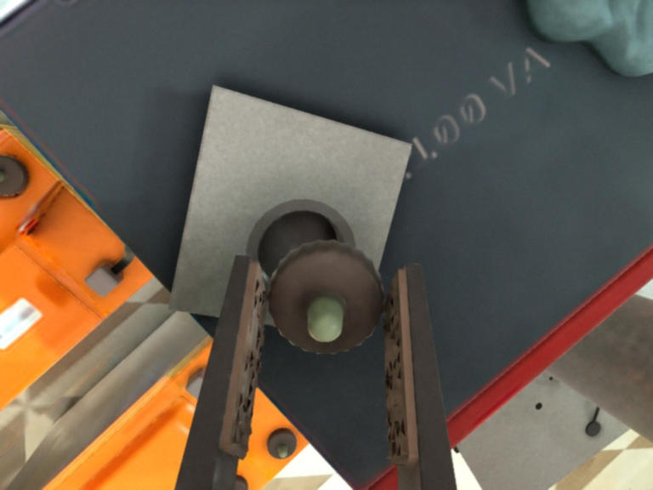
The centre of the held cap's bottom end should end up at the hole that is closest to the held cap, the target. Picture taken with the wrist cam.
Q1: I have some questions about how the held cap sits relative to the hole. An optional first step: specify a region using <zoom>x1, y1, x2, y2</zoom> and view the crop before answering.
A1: <zoom>210, 150, 430, 370</zoom>
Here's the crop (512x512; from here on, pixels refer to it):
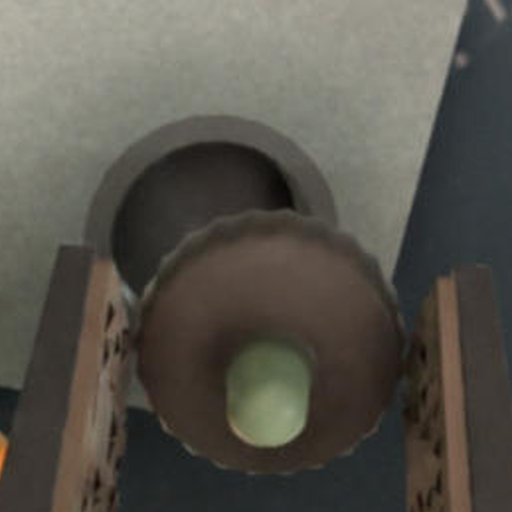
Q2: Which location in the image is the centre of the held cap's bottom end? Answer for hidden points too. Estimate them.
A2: (270, 329)
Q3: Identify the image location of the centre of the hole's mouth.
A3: (215, 244)
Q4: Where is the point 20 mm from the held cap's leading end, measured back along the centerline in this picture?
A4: (267, 402)
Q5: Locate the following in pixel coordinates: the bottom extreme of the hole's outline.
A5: (216, 343)
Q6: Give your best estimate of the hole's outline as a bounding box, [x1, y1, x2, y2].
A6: [110, 140, 315, 344]
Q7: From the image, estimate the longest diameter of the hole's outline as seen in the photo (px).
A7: 208 px
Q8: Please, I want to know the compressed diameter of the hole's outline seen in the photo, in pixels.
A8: 200 px
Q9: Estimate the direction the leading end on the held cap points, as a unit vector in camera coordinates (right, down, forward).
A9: [0.02, -0.31, 0.95]
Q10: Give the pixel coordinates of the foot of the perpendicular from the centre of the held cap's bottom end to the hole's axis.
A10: (255, 302)
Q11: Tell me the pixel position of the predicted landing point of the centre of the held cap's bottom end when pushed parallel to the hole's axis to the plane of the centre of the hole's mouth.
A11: (226, 266)
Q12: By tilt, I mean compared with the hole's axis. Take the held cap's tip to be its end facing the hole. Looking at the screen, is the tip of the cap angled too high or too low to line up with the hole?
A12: Too high
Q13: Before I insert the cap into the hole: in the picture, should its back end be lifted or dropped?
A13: Lifted
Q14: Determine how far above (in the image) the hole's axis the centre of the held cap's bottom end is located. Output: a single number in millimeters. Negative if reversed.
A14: -4.0
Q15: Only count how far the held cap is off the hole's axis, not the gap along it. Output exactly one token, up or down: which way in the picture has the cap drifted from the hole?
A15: down
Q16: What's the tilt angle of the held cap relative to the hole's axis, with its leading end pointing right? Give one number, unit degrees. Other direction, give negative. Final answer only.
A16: 13
